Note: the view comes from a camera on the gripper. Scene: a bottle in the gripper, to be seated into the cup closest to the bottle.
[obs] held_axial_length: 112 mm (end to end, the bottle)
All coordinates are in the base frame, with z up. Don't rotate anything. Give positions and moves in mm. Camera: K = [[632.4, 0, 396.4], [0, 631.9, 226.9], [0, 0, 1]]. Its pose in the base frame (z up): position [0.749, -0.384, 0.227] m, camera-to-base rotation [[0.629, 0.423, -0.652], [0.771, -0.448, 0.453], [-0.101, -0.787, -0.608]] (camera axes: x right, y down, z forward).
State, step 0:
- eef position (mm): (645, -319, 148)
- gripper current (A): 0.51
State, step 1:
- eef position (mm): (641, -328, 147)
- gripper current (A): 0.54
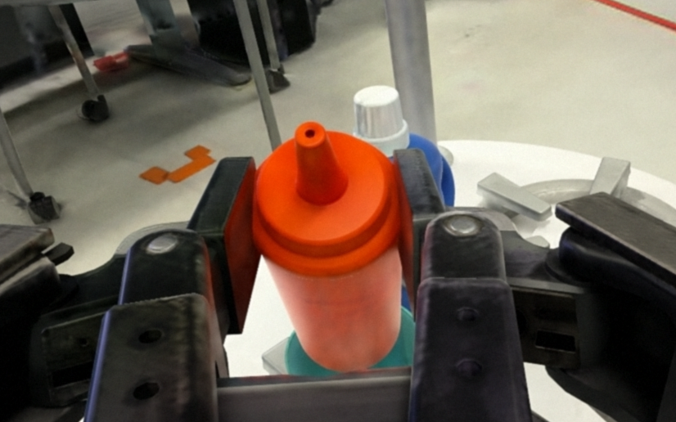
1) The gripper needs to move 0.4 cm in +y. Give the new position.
(641, -324, 147)
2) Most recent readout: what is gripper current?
0.54 A
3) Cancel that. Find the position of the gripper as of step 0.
(645, -319, 148)
